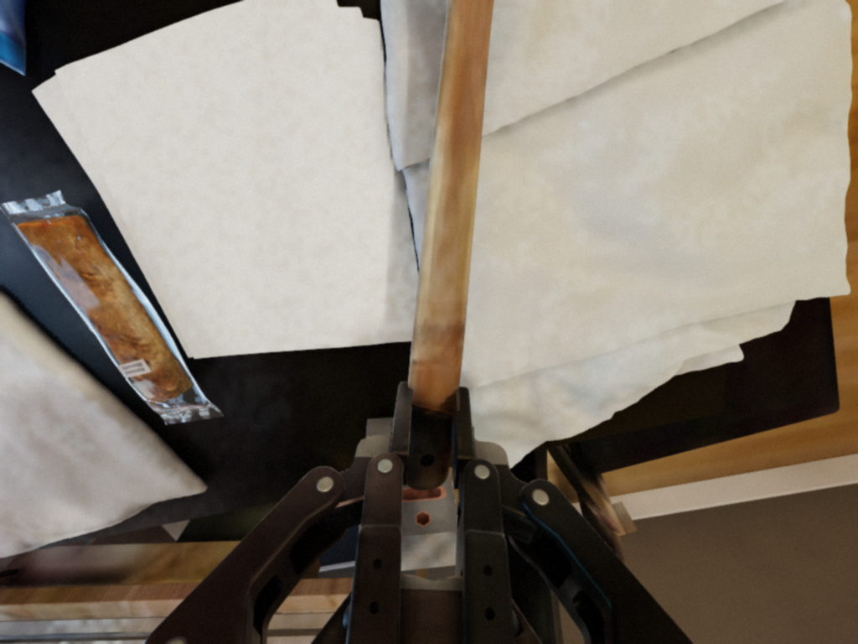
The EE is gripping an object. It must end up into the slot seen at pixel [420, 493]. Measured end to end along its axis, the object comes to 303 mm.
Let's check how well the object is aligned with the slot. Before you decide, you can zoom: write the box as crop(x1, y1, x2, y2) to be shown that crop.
crop(270, 340, 520, 590)
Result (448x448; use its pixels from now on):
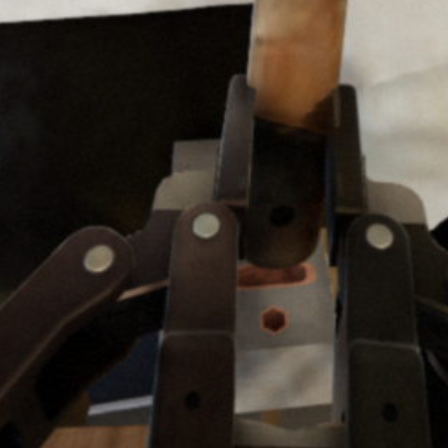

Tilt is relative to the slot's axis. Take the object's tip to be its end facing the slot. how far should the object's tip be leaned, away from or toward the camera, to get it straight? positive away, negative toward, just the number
+2°

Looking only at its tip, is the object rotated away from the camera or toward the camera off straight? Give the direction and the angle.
Toward the camera, 2°
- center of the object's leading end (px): [276, 259]
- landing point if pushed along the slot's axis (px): [275, 313]

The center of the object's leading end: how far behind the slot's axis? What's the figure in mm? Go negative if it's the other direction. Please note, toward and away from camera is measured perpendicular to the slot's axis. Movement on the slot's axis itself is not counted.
-13.6

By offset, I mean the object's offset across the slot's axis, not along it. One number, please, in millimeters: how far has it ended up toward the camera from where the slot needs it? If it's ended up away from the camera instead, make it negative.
+13.6 mm

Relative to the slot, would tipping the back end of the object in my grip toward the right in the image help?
No

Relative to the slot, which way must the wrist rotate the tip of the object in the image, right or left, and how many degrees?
Right, 3 degrees
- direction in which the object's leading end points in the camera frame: [-0.07, 0.91, 0.41]
